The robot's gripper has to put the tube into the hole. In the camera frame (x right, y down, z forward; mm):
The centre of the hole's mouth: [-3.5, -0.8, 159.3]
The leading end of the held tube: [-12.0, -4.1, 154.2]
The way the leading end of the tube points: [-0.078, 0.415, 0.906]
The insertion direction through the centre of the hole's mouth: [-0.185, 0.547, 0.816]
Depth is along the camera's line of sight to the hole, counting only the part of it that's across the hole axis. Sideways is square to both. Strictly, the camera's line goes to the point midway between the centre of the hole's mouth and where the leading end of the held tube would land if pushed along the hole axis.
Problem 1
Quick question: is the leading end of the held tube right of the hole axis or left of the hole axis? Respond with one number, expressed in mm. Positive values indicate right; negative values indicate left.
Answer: -9.4
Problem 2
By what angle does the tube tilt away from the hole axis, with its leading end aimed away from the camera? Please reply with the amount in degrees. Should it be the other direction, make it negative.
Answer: 10
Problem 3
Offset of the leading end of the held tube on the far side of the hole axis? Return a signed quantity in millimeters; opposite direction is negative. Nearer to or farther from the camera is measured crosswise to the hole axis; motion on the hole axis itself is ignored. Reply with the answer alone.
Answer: -1.8
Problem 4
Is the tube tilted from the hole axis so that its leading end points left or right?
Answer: Right
